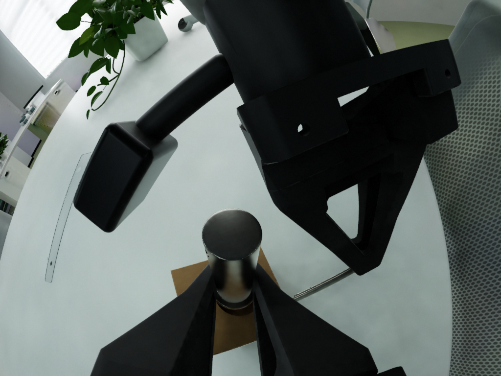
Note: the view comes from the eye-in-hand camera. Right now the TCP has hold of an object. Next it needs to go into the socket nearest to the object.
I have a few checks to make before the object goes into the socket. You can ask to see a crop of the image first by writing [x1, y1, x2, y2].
[140, 180, 300, 340]
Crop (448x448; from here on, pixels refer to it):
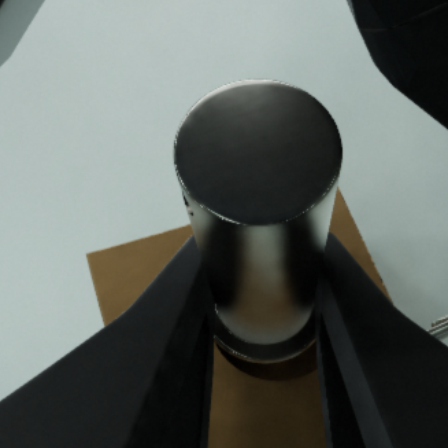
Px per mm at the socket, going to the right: 4.8
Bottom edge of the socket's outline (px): (275, 380)
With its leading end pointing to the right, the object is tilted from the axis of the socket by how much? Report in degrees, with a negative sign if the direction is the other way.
0.2
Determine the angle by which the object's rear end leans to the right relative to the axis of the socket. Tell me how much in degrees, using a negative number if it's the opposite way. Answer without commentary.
-0.2
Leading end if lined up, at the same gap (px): (277, 304)
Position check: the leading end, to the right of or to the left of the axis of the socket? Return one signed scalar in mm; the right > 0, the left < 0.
-2.5
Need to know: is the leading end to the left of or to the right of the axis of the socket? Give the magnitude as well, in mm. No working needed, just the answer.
2.5 mm left
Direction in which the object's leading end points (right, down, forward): [-0.05, 0.64, 0.76]
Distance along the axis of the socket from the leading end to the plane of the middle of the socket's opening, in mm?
Hard to tell from nearly end-on: roughly 0 to 12 mm. A side view would settle it.
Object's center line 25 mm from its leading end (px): (262, 262)
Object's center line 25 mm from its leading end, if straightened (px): (263, 262)
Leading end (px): (264, 302)
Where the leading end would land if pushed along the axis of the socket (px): (265, 312)
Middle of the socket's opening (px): (277, 314)
